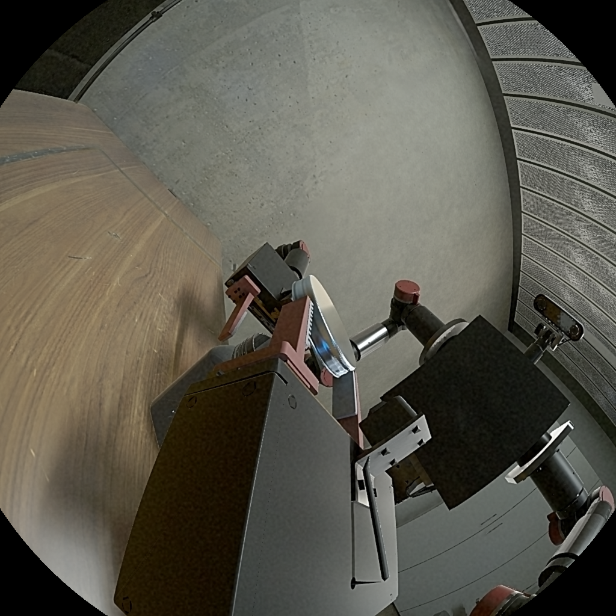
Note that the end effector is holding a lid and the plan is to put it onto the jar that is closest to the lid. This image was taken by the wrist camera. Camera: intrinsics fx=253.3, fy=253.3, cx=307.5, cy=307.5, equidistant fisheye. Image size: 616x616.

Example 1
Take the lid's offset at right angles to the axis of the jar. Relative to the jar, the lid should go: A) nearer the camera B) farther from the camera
A
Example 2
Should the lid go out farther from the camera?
No
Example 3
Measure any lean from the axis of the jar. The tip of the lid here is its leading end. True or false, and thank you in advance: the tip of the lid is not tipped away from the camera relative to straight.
False
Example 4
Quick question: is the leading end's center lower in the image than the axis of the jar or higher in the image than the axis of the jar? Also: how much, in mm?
Higher, 11.0 mm
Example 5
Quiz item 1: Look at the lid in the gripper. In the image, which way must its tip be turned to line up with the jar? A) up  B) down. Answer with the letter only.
B
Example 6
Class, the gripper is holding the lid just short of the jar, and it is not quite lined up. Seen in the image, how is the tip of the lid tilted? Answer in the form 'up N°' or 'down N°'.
up 12°
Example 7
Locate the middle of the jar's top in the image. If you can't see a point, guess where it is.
(286, 370)
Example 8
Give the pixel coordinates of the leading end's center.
(317, 329)
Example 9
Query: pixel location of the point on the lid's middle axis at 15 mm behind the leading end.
(334, 321)
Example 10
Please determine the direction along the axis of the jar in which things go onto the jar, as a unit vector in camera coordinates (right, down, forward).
[-0.78, 0.62, 0.12]
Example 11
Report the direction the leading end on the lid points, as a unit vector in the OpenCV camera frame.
[-0.88, 0.43, 0.21]
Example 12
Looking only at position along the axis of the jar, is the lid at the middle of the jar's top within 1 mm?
No
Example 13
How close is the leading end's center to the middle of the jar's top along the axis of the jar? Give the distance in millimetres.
37.9 mm
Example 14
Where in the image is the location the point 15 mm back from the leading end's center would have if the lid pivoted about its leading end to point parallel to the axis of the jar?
(332, 318)
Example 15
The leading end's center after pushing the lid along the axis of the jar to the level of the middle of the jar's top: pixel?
(281, 357)
